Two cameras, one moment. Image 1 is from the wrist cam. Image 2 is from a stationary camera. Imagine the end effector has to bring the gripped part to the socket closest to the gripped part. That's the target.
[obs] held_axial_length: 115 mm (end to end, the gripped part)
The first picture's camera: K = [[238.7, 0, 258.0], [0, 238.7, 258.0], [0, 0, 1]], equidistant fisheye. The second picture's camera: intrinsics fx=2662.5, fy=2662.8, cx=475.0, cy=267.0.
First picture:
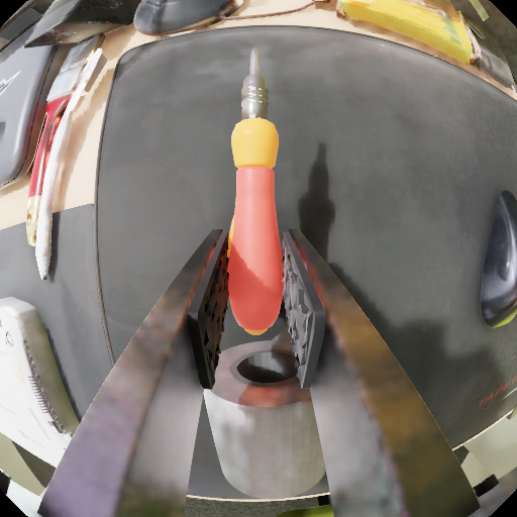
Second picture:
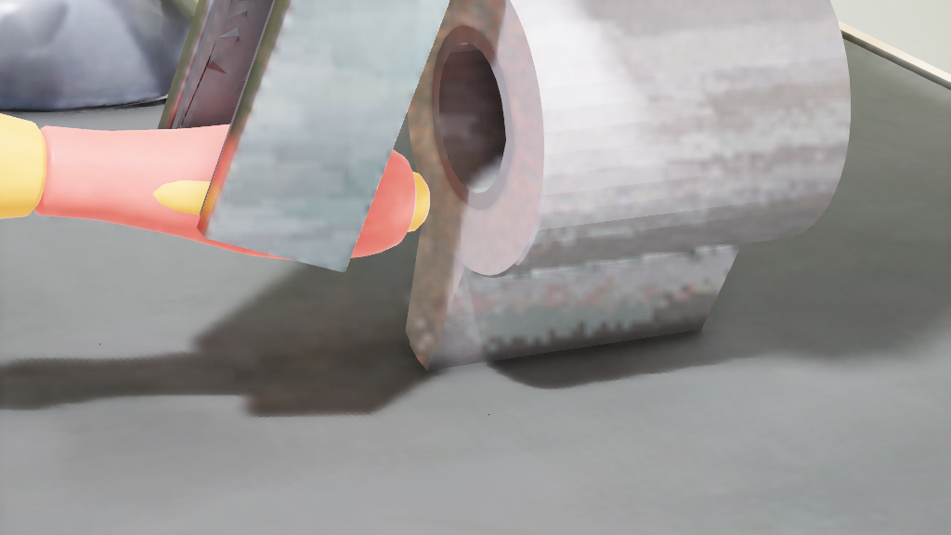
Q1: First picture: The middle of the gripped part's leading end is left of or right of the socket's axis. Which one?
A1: Left

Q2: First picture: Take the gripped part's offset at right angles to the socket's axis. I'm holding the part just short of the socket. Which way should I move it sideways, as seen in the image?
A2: Right.

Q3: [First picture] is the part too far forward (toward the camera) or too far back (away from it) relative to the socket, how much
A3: too far back, 11.7 mm

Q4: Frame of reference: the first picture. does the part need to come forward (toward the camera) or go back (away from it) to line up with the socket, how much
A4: forward, 11.7 mm

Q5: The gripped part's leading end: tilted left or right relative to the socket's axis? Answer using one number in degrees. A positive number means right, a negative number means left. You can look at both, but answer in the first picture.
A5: -3.5

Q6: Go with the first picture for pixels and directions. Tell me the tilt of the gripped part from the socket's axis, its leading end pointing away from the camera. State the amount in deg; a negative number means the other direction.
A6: +10.2

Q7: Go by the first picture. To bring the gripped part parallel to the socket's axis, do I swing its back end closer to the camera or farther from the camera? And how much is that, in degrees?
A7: 10.2° farther
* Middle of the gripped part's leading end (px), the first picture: x=256, y=332
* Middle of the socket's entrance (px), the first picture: x=269, y=365
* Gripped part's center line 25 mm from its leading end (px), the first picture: x=255, y=273
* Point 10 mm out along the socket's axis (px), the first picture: x=267, y=341
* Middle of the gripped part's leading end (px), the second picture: x=425, y=203
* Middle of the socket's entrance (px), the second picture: x=471, y=118
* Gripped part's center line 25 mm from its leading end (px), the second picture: x=276, y=190
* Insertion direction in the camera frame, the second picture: [0.90, -0.12, 0.42]
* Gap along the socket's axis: 9.6 mm
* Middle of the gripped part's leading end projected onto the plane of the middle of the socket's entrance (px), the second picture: x=480, y=196
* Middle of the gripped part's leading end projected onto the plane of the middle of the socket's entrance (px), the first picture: x=257, y=353

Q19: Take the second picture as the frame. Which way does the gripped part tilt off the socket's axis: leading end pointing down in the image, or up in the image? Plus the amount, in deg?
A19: 10.8° down

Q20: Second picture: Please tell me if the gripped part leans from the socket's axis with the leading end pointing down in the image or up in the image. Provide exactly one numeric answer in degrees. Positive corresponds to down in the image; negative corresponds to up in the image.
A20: +10.8
